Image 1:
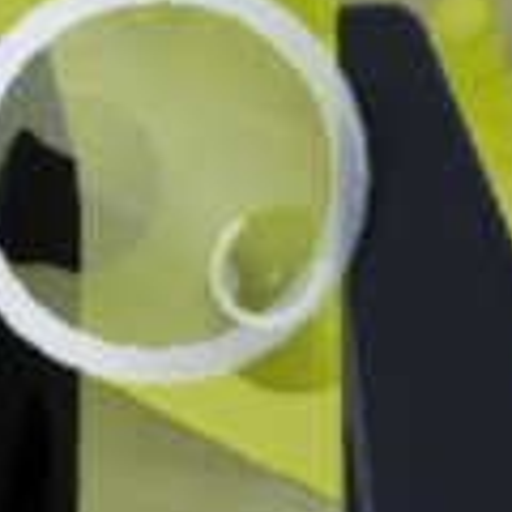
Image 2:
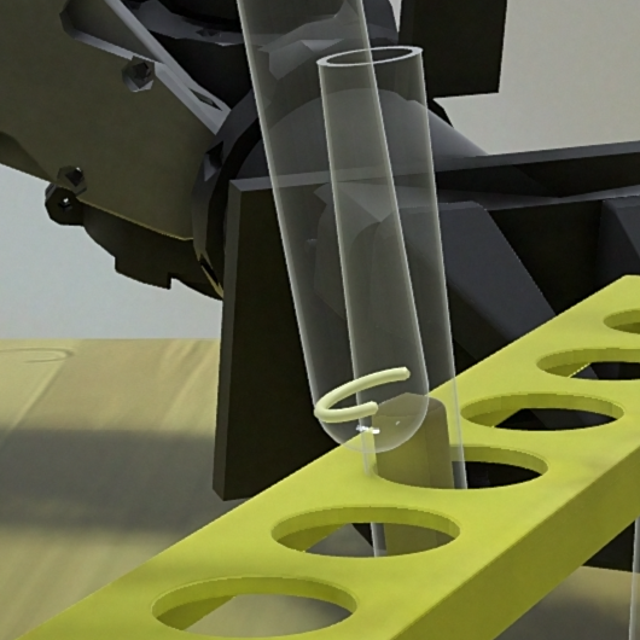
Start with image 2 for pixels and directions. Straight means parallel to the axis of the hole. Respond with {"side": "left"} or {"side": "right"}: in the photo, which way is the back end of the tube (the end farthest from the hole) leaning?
{"side": "left"}

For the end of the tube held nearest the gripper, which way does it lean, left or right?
left

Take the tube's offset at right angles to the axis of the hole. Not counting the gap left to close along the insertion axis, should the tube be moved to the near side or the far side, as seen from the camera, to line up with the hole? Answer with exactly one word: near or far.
near

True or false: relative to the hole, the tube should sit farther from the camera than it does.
False

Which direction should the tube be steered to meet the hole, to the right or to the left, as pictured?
It should be steered to the left.

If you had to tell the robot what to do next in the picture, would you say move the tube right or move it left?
I'd say move it left.

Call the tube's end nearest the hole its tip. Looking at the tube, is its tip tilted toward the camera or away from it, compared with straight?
away

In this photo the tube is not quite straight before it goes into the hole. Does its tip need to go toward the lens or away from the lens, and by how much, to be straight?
Toward the lens, 8°
